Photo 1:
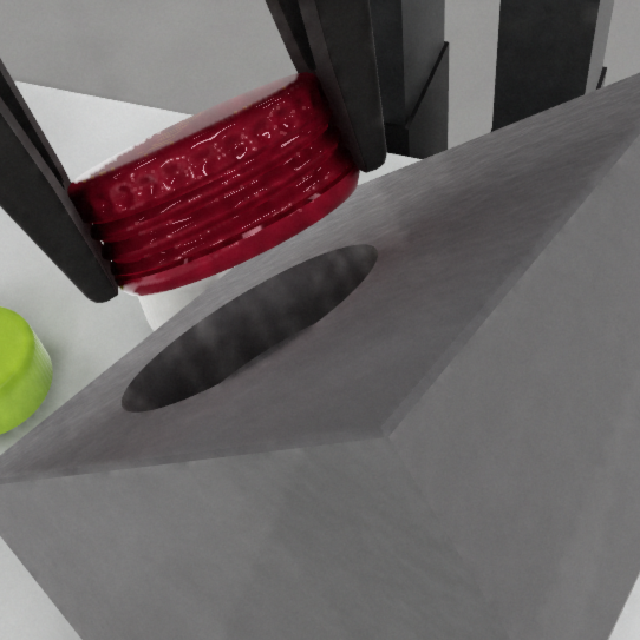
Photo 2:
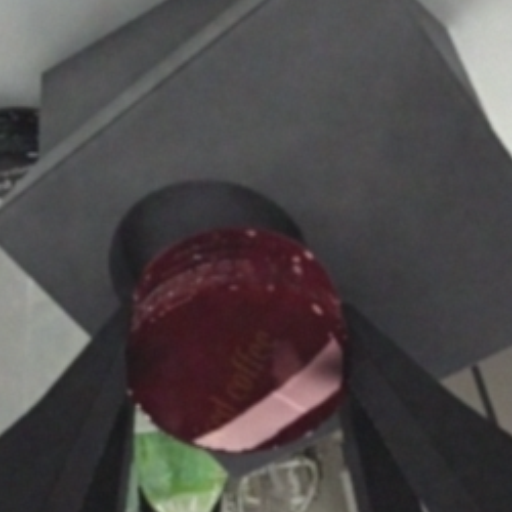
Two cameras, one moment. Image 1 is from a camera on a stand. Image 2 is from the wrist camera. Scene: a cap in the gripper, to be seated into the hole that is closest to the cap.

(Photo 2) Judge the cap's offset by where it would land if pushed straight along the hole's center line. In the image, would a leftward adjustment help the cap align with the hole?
Yes

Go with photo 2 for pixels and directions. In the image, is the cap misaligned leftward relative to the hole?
No

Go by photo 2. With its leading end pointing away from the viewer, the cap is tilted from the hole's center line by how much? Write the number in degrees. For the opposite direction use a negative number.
-2

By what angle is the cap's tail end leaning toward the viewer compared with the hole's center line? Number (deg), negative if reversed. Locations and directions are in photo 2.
-2

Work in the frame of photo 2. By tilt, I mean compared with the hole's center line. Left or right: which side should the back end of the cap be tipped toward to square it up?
Left

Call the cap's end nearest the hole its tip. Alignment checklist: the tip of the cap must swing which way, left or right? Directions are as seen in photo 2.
right

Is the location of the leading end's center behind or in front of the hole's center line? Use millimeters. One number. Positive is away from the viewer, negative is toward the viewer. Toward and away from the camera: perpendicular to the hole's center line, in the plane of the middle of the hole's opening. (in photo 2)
-1.1

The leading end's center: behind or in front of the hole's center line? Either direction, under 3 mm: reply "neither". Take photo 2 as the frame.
neither
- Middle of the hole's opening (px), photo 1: (248, 322)
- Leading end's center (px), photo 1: (242, 235)
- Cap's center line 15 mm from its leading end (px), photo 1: (195, 139)
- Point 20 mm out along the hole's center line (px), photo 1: (174, 205)
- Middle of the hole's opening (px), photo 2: (208, 271)
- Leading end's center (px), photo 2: (234, 306)
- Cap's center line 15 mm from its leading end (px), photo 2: (238, 368)
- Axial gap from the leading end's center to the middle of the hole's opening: 11.4 mm
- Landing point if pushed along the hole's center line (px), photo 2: (236, 270)
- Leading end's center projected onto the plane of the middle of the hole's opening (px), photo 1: (282, 300)
